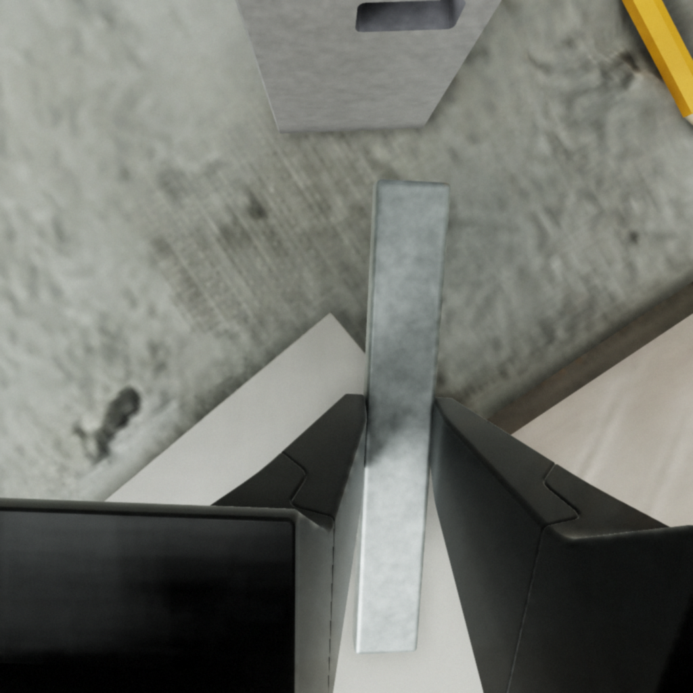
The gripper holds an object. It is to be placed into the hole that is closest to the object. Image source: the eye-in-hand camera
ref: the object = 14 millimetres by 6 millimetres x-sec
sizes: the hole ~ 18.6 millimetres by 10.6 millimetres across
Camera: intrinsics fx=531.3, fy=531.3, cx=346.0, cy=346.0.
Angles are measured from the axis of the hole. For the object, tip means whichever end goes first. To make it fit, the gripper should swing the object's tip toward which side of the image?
Left

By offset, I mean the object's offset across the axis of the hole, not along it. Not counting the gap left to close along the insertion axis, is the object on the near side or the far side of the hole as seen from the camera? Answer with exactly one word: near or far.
far

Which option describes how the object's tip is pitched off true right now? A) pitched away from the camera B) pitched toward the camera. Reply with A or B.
B

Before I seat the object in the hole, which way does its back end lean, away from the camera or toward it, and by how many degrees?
Away from the camera, by 4 degrees.
